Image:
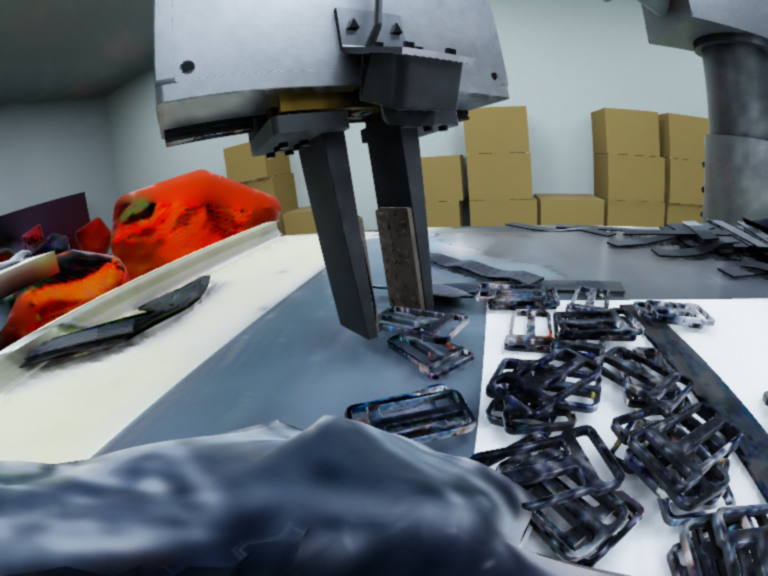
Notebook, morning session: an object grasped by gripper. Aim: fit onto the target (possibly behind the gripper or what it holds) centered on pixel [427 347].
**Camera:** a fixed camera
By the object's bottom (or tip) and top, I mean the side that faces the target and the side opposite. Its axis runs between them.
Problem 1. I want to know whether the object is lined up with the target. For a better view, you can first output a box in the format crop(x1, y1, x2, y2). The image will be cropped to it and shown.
crop(310, 230, 510, 430)
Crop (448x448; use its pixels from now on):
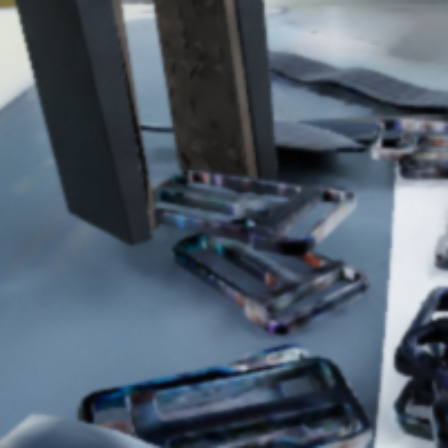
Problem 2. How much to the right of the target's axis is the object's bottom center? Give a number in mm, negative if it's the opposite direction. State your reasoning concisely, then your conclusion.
Bottom at (240, 211), target at (262, 262)
Gap along the axis ≈ 10.4 mm
Pushed straight on, it lands at (244, 263)
Its miss has a component of 18.9 px to the left
Scale that way ≈ 5.6 px/mm
Offset = 18.9 / 5.6 = 3.4 mm
Answer: -3.4
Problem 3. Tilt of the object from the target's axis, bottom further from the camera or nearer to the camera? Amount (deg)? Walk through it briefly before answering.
If it were straight, the object would be seen about 64° from end-on
It's seen about 65° from end-on
Its top leans 65 - 64 = 1° further from the camera, so its bottom points nearer to the camera
Answer: Nearer, 1°
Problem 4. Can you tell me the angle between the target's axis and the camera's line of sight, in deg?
60°
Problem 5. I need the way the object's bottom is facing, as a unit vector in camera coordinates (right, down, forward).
[0.12, 0.94, 0.32]
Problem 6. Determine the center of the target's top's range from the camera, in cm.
14.6 cm
